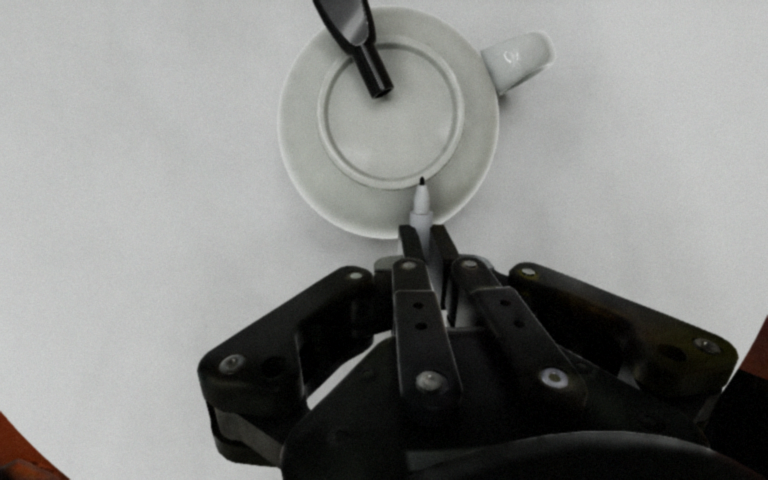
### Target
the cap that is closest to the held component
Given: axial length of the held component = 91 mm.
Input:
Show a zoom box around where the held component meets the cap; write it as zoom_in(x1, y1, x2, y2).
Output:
zoom_in(320, 80, 540, 300)
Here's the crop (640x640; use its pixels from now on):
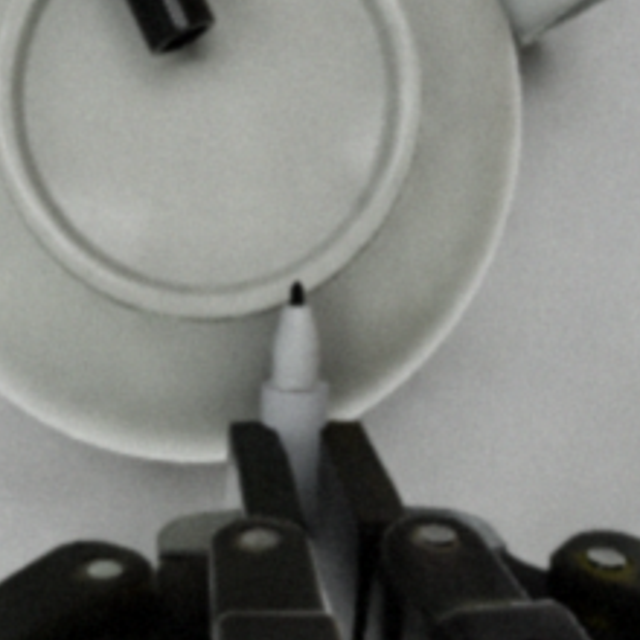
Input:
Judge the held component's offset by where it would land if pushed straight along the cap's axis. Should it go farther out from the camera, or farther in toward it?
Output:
Farther in toward the camera, 4.4 mm.
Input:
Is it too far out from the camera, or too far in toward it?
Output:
Too far out from the camera, 4.4 mm.
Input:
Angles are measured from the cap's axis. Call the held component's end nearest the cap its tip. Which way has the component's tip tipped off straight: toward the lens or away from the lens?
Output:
Toward the lens, by 6.9°.
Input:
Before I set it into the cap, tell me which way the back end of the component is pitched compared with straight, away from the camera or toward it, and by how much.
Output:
Away from the camera by 6.9°
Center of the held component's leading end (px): (297, 278)
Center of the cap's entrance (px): (183, 38)
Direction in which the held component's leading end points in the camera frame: [0.00, -0.96, -0.29]
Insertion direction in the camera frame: [-0.44, -0.89, -0.13]
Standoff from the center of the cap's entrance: 36.7 mm
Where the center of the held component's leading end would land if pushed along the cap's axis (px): (187, 44)
